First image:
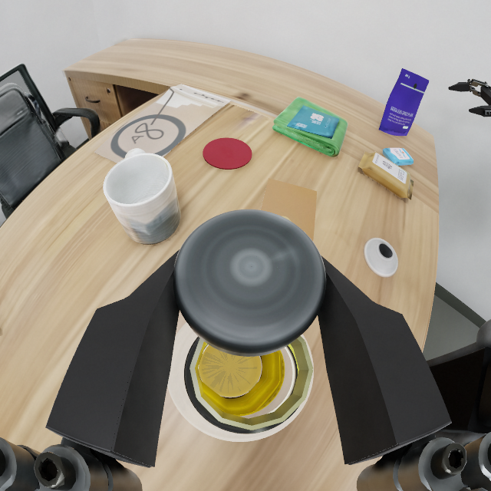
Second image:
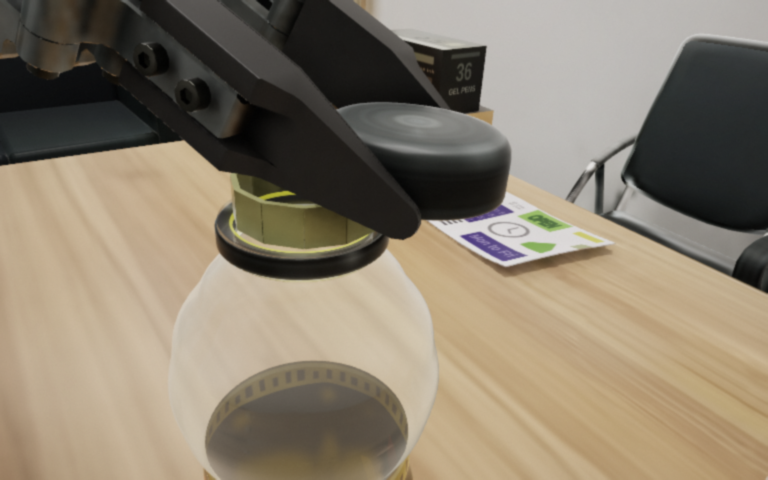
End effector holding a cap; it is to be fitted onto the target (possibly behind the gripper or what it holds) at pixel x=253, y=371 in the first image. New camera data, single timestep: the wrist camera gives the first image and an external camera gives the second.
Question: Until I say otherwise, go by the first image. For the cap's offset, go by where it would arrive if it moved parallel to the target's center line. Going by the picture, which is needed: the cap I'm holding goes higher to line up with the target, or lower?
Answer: lower
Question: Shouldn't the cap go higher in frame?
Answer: No
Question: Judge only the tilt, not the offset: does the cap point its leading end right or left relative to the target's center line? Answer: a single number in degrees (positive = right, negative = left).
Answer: 3.4
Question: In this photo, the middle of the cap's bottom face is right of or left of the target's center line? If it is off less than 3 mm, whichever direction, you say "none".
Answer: none
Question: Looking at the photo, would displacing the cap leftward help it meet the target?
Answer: No
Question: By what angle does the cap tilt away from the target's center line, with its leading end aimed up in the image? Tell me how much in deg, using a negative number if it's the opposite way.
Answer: -2.4
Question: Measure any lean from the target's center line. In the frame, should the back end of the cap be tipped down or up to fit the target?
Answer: down
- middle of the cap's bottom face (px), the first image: (248, 286)
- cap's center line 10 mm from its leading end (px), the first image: (250, 272)
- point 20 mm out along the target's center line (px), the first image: (266, 373)
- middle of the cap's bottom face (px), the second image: (409, 182)
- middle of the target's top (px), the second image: (307, 176)
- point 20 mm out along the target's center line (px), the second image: (306, 89)
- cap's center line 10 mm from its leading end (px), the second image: (415, 137)
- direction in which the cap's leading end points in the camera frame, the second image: [-0.11, 0.90, 0.43]
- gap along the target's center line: 3.0 mm
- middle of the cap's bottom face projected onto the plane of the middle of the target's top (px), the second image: (408, 195)
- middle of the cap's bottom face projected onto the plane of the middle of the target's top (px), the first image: (247, 289)
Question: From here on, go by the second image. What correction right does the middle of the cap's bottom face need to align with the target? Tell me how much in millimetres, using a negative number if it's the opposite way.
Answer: -22.6
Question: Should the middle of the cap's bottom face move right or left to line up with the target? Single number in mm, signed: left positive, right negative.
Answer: 22.6
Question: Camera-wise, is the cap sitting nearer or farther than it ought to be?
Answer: nearer
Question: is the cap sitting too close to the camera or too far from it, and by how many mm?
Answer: too close to the camera, 9.4 mm
